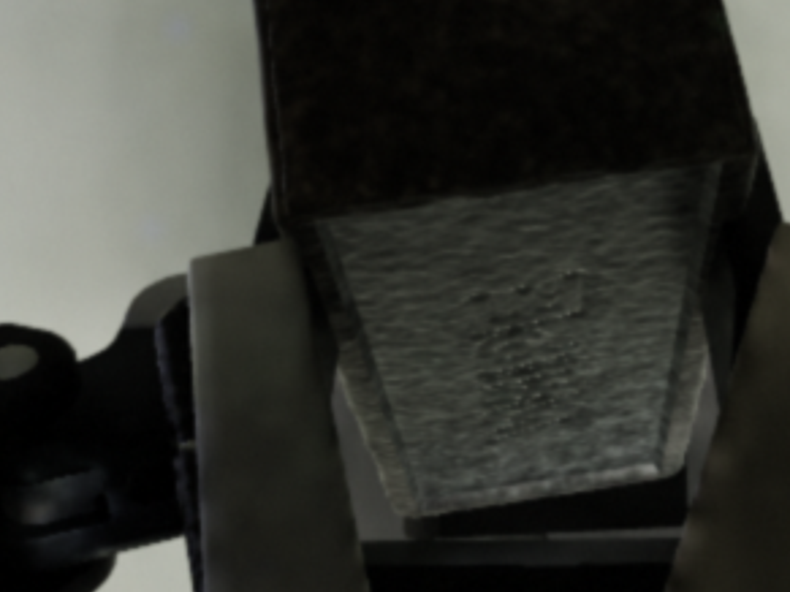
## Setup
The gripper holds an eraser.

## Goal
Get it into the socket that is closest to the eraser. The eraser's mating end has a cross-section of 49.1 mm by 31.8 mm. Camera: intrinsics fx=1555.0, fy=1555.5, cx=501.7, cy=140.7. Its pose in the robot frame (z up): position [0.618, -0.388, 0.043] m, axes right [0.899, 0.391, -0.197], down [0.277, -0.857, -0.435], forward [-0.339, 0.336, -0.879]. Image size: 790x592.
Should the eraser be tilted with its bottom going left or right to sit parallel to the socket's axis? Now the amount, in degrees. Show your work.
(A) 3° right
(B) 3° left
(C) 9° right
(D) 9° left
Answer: Bottom at (526, 409)
50 mm back along its center line: (516, 306)
If it were straight, that would be at (462, 311)
The difference has a component of 53.7 px right
At about 6.82 px/mm, that's 53.7 / 6.82 = 7.9 mm
Its top leans asin(7.9 / 50) = 9° that way, so its bottom points left
Answer: C
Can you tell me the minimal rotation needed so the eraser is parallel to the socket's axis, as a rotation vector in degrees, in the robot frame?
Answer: [4, -8, 0]
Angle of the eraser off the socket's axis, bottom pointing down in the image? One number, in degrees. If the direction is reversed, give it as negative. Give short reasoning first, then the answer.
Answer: Bottom at (526, 409)
50 mm back along its center line: (516, 306)
If it were straight, that would be at (462, 311)
The difference has a component of 3.3 px up in the image
At about 6.56 px/mm, that's 3.3 / 6.56 = 0.5 mm
Its top leans asin(0.5 / 50) = 1° that way, so its bottom points down in the image
Answer: 1
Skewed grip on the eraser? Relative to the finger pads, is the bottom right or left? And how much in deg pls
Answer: 0°
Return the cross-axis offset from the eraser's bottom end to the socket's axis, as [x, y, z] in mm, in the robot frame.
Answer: [-0.4, -0.1, 0.0]
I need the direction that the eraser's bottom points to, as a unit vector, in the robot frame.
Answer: [-0.14, -0.07, -0.99]
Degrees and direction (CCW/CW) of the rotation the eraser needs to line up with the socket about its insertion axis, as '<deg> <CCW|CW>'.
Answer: 8 CW
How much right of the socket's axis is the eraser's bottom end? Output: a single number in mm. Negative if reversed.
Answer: 0.4
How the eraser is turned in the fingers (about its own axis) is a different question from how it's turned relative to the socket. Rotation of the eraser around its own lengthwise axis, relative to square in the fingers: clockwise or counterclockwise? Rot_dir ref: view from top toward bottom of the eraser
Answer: Counterclockwise
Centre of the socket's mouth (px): (542, 438)
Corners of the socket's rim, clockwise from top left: (406, 357), (679, 338), (690, 527), (402, 540)
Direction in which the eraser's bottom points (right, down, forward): [0.04, 0.45, 0.89]
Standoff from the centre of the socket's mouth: 18.5 mm
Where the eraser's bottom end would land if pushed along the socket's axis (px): (544, 438)
